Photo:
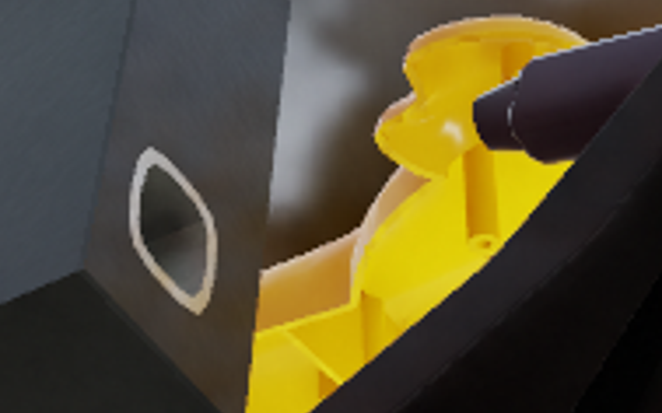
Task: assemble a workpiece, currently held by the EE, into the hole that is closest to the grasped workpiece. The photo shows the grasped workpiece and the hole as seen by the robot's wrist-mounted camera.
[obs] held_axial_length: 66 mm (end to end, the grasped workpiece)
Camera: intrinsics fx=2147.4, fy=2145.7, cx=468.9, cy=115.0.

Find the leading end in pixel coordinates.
(487, 124)
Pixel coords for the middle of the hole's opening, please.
(174, 229)
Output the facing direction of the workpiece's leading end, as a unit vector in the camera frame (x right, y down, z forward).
[-0.85, 0.20, 0.49]
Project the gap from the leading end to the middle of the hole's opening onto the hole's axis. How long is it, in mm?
35 mm
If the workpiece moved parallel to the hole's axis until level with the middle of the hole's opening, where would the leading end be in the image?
(167, 258)
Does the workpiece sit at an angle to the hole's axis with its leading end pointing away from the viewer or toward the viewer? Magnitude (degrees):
11 degrees away
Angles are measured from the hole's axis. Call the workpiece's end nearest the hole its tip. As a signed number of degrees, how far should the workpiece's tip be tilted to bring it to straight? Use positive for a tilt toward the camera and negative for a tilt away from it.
+11°
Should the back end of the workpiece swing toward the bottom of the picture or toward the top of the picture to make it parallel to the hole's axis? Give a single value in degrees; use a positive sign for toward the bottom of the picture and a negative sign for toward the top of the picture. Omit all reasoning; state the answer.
-8
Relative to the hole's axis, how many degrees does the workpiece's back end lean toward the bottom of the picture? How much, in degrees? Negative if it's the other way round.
8
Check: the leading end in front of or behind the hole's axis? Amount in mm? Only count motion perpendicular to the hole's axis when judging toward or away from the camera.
4 mm in front
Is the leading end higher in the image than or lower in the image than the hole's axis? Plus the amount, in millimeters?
2 mm lower
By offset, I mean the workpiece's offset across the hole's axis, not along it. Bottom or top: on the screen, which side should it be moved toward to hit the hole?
top
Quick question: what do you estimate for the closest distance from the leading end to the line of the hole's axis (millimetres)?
4
